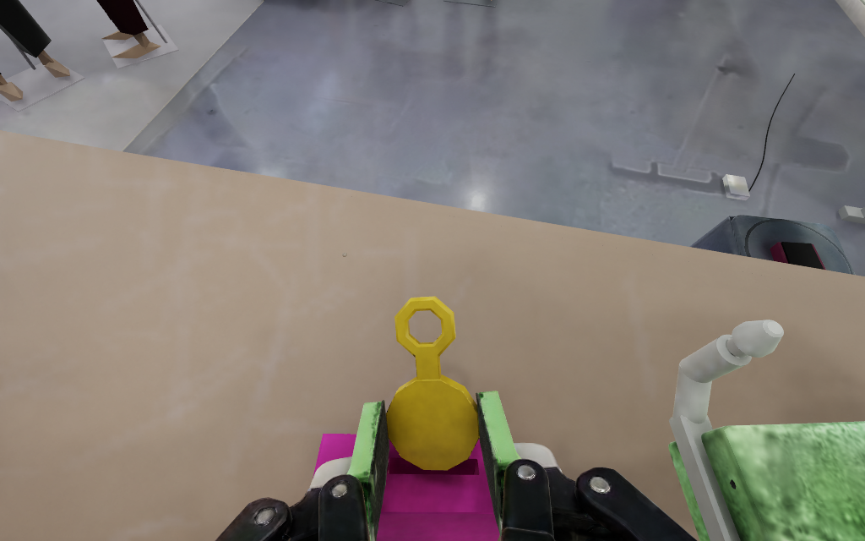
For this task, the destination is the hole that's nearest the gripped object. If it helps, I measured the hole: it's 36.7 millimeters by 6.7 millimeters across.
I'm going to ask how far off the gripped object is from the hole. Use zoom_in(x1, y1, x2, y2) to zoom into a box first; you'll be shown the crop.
zoom_in(300, 270, 570, 540)
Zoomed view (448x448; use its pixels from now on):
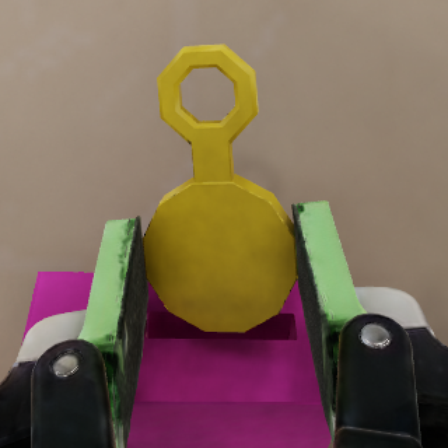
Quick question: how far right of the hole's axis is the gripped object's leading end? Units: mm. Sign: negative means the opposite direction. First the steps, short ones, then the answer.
Leading end at [226, 325], hole at [221, 325]
Gap along the axis ≈ 4.1 mm
Pushed straight in, it lands at [225, 334]
Its miss has a component of 4.5 px right
Scale that way ≈ 4.11 px/mm
Offset = 4.5 / 4.11 = 1.1 mm
Answer: +1.1
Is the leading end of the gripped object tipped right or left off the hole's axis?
right
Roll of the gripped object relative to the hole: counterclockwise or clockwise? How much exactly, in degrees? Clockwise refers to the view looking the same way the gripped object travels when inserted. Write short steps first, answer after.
Across its leading end, its midline runs from [196, 325] to [257, 325]
Matched to the hole, that would run from [195, 328] to [257, 322]
So it's rolled about 11° clockwise
Answer: 11 deg clockwise
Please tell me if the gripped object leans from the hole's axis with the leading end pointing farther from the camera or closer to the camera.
closer
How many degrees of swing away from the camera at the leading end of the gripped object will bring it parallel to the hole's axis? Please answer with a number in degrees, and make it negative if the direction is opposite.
+29
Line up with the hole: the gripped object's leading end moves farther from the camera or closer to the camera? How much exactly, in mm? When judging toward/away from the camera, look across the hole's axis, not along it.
2.1 mm farther
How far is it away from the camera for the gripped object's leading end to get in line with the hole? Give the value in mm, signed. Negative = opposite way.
+2.1
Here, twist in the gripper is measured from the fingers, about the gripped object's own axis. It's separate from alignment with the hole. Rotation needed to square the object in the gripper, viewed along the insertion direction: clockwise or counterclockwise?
Counterclockwise
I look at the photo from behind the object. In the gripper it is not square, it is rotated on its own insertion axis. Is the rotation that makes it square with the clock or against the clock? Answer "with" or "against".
against
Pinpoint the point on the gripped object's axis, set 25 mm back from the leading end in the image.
[218, 223]
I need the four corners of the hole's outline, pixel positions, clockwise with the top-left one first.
[147, 311], [294, 313], [297, 340], [145, 338]
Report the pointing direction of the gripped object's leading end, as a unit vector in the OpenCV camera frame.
[0.08, 0.99, 0.06]
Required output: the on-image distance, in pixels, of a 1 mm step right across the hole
4.1
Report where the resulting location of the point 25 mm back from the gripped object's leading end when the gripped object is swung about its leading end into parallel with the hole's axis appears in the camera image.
[235, 262]
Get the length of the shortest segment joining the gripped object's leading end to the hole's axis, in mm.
2.4
